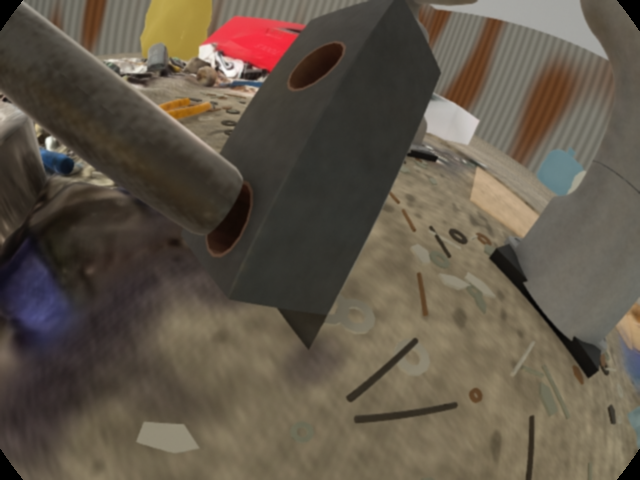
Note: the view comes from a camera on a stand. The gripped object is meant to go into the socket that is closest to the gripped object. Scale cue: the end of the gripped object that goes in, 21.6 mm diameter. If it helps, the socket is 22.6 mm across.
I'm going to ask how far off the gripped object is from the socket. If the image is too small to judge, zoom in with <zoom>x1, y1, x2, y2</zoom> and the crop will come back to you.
<zoom>0, 0, 390, 390</zoom>
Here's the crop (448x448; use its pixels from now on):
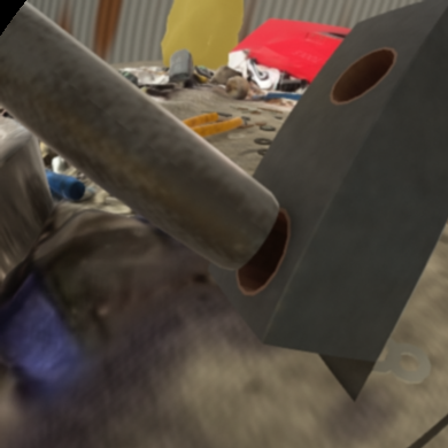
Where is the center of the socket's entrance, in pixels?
(260, 249)
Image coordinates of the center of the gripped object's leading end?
(253, 235)
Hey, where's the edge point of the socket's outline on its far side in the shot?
(244, 242)
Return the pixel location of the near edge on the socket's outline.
(280, 259)
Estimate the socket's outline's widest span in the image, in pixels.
86
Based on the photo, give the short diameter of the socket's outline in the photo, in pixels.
39
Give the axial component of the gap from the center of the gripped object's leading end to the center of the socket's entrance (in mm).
4.9
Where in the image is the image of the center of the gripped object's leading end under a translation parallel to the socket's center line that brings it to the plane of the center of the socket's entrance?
(268, 242)
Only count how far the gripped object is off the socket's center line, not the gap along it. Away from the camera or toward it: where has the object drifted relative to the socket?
Toward it
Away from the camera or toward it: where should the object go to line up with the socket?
Away from it
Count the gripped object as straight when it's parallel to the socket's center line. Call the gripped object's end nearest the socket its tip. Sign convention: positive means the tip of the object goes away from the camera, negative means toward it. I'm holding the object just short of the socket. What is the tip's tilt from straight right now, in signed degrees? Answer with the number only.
-8
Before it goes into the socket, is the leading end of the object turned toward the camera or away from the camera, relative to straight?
toward
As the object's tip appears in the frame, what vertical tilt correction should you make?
Tip tilted up
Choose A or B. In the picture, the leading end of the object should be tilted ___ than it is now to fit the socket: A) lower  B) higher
B
